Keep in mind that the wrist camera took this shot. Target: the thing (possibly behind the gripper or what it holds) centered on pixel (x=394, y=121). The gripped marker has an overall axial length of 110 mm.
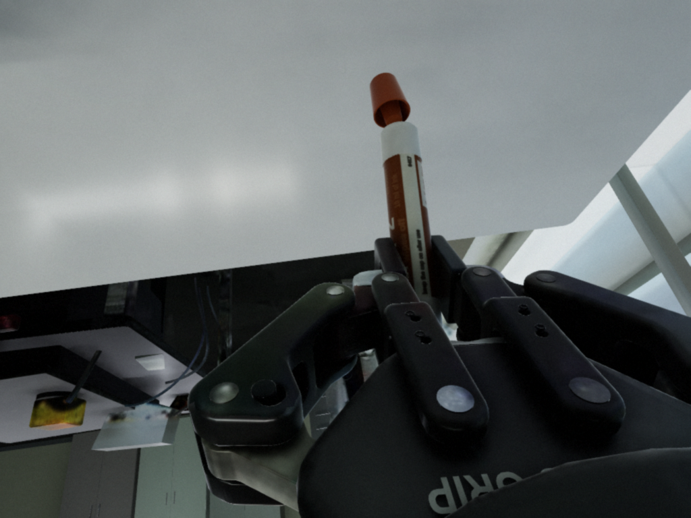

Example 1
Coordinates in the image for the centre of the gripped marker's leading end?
(398, 132)

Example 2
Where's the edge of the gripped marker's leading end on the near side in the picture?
(394, 121)

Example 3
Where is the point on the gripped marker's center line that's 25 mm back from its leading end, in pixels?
(404, 180)

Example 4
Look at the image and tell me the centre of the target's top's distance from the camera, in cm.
21.0 cm

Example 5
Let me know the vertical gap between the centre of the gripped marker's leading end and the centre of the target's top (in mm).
15.8

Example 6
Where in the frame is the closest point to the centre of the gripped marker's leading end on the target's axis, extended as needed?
(401, 144)

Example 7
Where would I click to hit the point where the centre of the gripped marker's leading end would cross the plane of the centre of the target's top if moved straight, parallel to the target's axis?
(391, 109)

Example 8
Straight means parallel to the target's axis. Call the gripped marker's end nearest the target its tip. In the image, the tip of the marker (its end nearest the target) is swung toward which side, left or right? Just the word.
right

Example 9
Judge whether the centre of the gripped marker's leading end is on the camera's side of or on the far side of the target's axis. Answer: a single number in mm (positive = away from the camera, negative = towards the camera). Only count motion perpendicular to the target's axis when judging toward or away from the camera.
-7.9

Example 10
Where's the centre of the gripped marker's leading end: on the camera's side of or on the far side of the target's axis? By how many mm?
7.9 mm to the camera's side

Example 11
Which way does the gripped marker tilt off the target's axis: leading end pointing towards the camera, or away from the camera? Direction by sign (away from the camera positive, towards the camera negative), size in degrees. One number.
-8

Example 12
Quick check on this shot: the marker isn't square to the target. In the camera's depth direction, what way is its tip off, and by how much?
Toward the camera, 8°
